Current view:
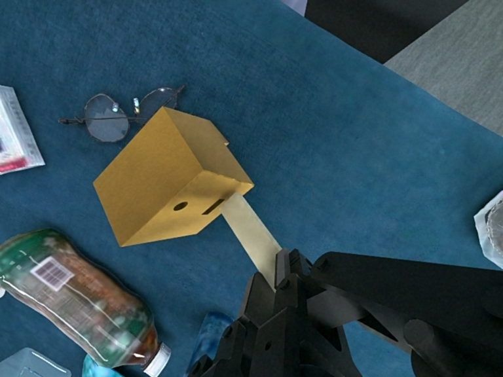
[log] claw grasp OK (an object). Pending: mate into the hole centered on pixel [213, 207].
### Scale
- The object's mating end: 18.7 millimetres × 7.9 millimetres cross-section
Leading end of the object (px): x=229, y=201
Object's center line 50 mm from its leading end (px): x=268, y=257
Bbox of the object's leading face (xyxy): [218, 191, 240, 210]
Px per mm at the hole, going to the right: 1.3
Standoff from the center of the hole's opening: 5.4 mm
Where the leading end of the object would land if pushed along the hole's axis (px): x=226, y=195
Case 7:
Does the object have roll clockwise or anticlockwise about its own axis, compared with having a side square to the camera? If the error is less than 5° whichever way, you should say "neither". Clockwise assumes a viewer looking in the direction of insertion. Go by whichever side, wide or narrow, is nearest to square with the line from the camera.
Anticlockwise
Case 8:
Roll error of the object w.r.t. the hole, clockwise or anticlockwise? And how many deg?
0°
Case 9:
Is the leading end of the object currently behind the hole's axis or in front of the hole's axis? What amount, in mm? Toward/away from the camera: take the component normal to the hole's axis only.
Unclear from this view: somewhere between 11.0 mm in front and 0.0 mm. A closer look or another angle would help.
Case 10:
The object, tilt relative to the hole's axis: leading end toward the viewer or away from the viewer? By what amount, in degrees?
Away, 10°
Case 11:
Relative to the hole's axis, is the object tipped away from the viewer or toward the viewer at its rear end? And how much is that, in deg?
Toward, 10°
